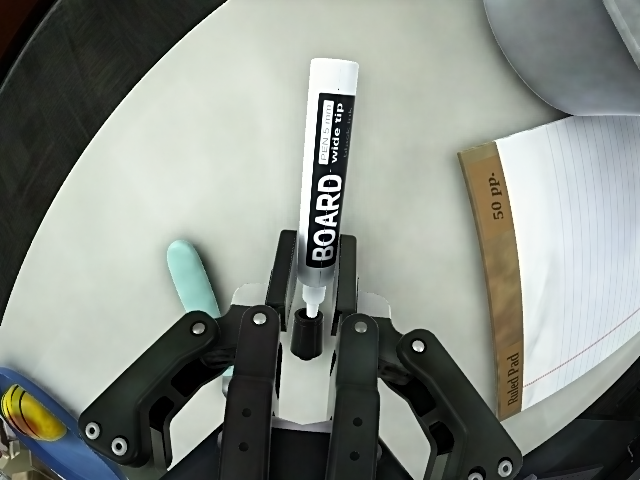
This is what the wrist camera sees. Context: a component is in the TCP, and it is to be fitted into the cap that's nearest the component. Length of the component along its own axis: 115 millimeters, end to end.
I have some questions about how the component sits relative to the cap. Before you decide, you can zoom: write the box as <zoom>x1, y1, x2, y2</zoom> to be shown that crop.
<zoom>250, 240, 360, 350</zoom>
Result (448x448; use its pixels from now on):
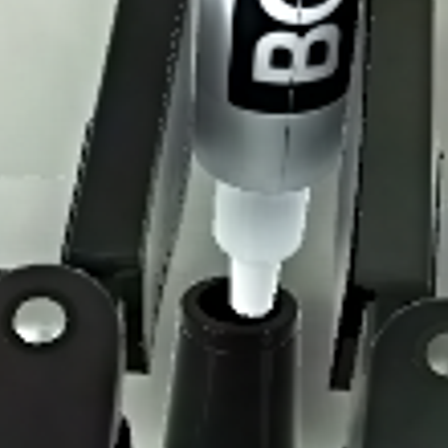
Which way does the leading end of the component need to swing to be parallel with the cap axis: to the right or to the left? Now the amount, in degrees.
1° right
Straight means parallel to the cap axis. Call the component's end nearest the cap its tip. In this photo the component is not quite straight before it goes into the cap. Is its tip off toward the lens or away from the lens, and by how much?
Away from the lens, 13°
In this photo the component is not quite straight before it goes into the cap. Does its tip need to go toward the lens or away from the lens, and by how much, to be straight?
Toward the lens, 13°
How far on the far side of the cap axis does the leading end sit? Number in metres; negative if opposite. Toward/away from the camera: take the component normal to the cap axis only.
-0.0059
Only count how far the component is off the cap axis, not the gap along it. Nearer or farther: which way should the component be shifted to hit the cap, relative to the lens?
Farther
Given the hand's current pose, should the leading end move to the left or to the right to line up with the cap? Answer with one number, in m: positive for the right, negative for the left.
-0.0015
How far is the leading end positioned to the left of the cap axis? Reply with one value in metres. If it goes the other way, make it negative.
-0.0015
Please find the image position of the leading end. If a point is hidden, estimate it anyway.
[251, 307]
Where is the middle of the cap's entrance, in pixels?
[239, 302]
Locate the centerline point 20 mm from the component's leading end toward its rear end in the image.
[263, 179]
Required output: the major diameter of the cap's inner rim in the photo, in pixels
85
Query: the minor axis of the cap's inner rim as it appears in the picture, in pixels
42
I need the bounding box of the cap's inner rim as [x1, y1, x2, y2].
[197, 281, 282, 324]
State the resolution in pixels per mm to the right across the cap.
7.8
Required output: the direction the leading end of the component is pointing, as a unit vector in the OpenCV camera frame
[-0.08, 0.87, 0.48]
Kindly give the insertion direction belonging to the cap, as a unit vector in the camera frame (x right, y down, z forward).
[-0.08, 0.96, 0.27]
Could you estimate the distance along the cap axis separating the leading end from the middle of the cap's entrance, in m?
0.0029
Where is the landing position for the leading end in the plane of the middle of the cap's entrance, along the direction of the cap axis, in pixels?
[249, 327]
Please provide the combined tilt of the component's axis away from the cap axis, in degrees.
13
